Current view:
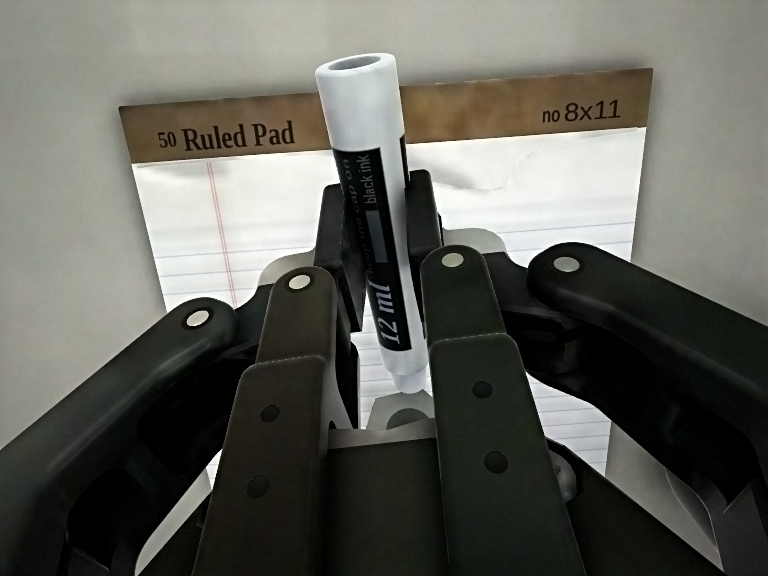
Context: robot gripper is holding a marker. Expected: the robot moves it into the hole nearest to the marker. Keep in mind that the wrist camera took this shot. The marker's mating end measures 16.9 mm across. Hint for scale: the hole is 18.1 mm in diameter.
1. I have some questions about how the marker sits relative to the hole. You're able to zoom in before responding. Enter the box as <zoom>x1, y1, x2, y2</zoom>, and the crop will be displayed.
<zoom>220, 190, 520, 490</zoom>
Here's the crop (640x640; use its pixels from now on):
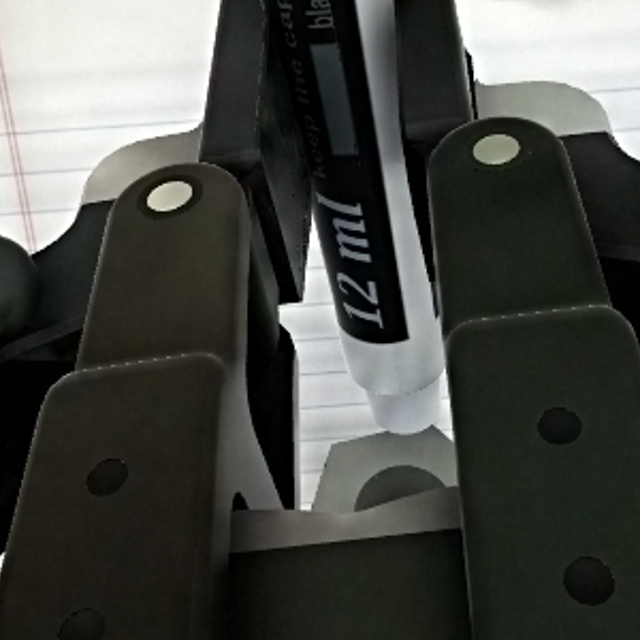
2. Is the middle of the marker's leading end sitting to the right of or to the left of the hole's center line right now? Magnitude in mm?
left, 0.3 mm
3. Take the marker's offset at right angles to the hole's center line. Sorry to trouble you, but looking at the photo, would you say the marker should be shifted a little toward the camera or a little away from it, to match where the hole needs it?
toward
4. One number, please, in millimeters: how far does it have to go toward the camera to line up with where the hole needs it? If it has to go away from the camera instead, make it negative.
+10.0 mm
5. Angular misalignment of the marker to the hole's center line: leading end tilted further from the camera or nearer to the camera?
nearer
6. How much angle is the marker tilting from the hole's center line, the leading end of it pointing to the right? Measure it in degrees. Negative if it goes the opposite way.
8
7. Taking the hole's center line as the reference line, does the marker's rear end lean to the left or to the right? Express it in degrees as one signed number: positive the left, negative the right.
8
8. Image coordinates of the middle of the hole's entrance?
(404, 512)
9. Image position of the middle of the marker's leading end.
(406, 405)
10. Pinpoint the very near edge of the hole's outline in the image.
(403, 564)
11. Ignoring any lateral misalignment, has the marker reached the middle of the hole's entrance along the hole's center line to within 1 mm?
no
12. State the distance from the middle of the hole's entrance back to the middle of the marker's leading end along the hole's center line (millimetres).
20.8 mm
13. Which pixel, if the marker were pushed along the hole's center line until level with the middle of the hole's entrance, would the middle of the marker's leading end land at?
(404, 460)
